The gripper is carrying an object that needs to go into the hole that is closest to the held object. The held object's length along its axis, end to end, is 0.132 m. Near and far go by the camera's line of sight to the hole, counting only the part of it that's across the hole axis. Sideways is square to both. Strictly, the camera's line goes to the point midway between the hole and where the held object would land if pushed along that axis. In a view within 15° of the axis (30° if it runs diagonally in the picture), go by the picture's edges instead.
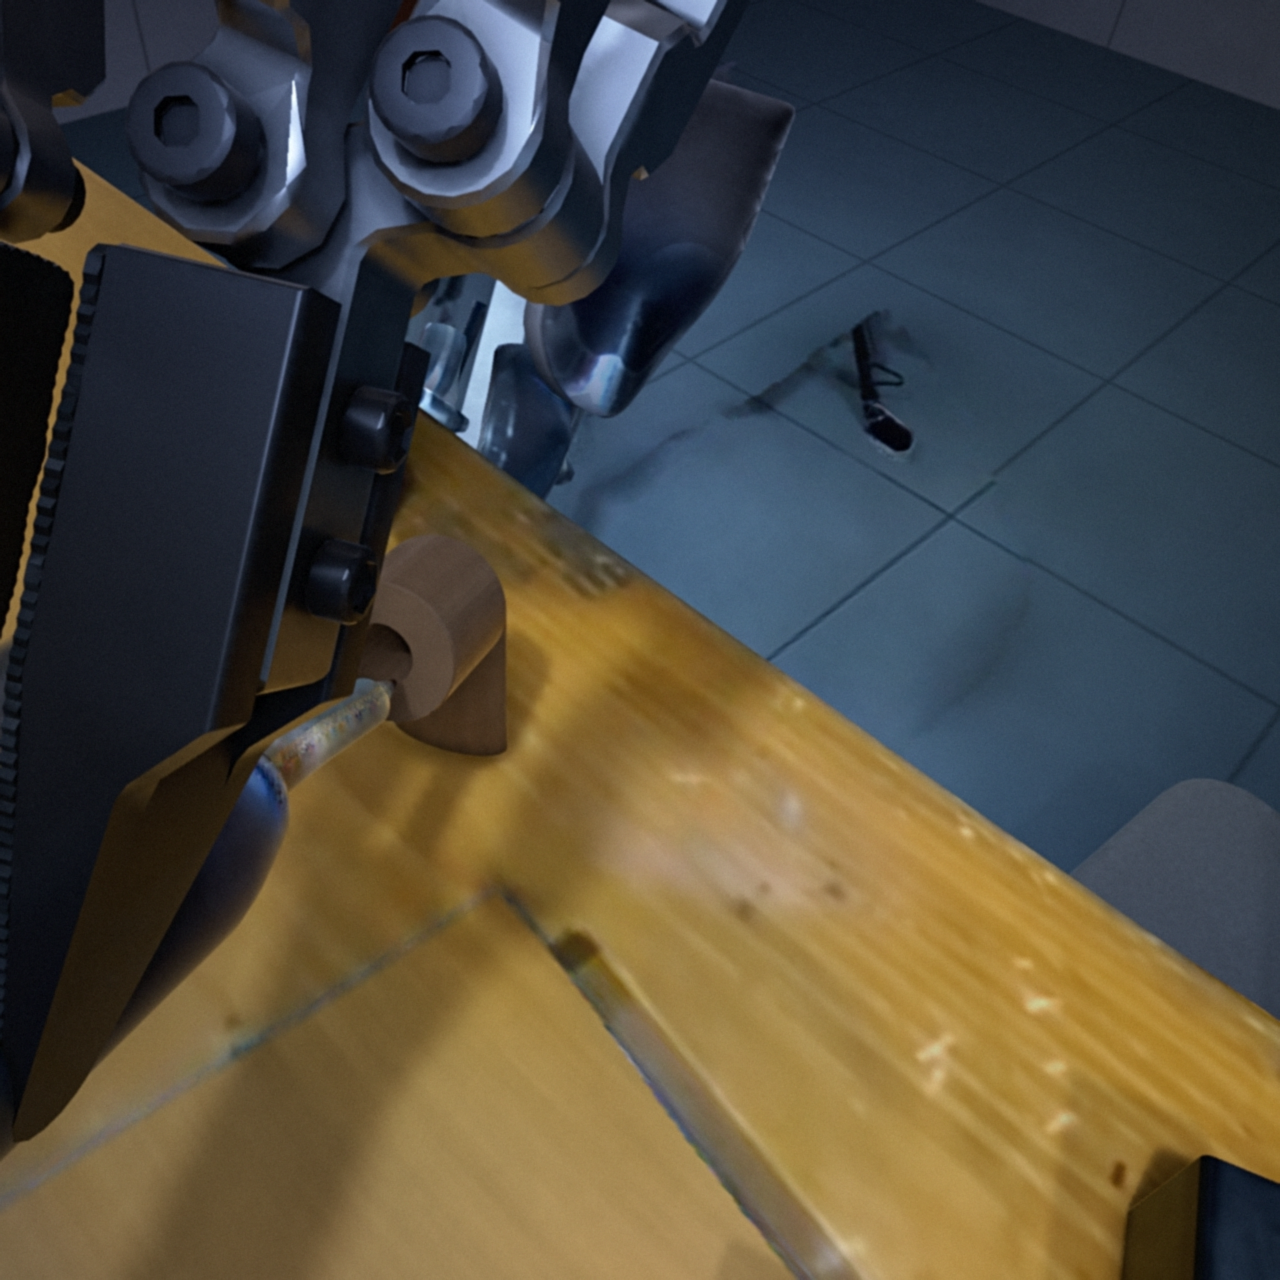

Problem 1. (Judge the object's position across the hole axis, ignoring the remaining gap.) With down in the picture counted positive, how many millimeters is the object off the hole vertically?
3.9 mm

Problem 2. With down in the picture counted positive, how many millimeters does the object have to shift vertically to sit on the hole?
-3.9 mm

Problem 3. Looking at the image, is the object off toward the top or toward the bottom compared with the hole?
It's off toward the bottom of the image.

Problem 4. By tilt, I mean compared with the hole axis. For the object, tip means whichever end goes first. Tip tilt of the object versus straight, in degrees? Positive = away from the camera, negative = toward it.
+7°

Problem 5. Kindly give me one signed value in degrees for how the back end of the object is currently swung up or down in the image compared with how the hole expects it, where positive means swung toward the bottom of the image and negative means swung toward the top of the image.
-3°
